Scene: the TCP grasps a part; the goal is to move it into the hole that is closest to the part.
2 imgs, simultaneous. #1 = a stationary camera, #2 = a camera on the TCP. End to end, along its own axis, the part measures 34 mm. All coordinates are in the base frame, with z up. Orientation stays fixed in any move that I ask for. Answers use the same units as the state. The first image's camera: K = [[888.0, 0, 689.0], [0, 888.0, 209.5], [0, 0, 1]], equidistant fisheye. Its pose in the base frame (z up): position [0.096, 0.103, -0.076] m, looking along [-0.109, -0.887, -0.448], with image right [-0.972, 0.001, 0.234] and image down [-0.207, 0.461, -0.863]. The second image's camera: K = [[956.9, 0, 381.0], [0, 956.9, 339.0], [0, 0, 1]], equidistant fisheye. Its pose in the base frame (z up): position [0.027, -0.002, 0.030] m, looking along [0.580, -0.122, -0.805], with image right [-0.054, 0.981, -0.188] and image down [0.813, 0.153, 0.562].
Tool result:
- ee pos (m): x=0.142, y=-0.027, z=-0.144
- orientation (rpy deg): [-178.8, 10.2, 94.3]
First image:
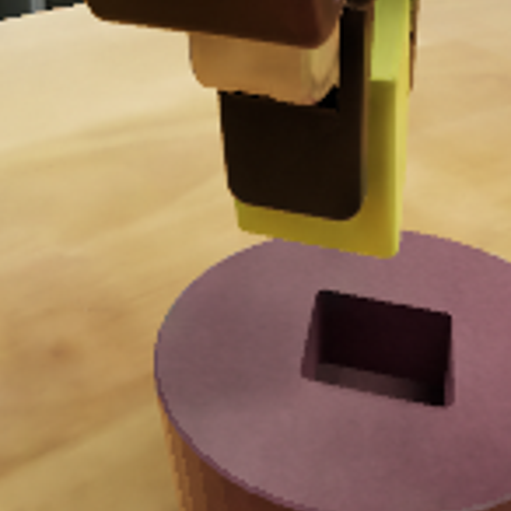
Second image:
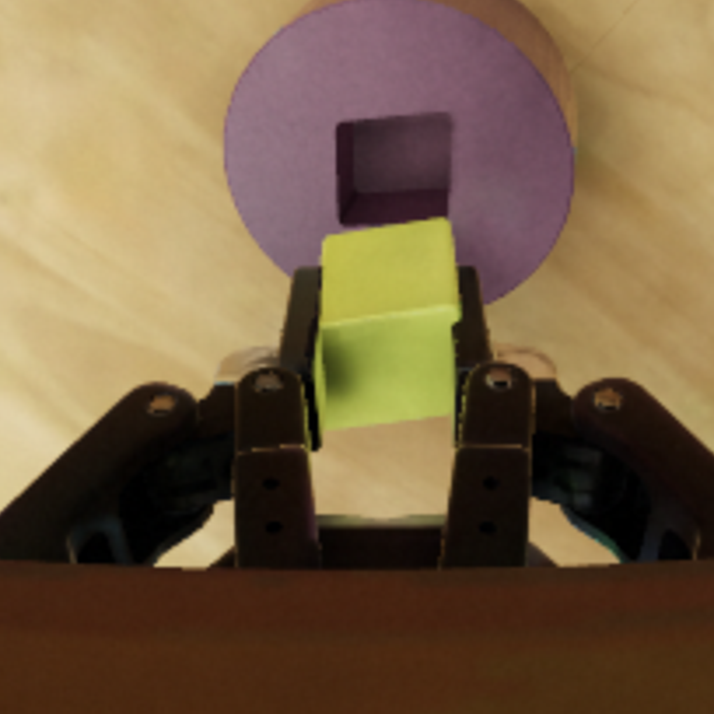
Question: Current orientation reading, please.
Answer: [-178.8, 10.2, 94.3]
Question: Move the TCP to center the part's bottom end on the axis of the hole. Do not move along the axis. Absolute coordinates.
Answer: x=0.132, y=-0.032, z=-0.144
